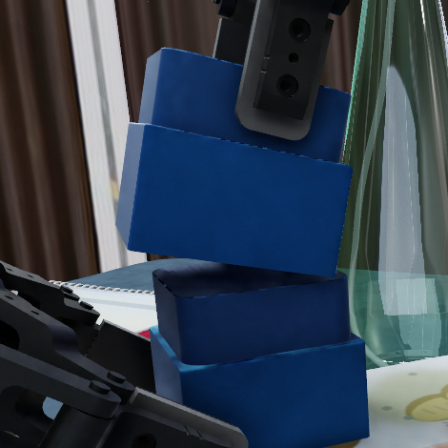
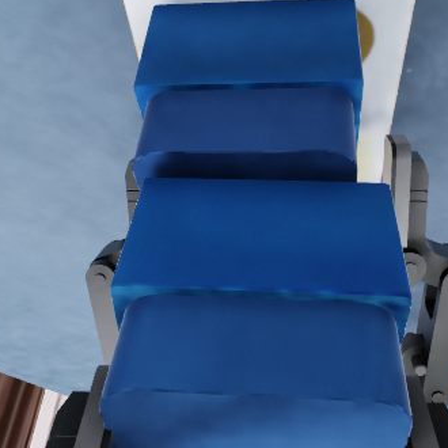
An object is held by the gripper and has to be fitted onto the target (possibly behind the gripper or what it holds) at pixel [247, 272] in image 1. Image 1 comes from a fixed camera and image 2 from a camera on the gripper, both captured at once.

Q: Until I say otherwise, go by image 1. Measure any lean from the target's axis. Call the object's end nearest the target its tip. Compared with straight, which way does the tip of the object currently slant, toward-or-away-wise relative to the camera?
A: Toward the camera

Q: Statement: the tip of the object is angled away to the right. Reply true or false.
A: false

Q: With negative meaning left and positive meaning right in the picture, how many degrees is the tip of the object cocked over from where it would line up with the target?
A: -13.2°

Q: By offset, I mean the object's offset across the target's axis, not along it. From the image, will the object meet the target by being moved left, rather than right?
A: No

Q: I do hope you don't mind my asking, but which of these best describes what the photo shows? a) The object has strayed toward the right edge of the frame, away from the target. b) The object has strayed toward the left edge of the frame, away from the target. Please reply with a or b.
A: b

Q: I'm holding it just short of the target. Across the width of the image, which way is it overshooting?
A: To the left.

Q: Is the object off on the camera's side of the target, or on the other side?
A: the camera's side

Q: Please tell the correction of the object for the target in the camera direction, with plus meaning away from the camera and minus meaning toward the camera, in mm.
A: +6.3 mm
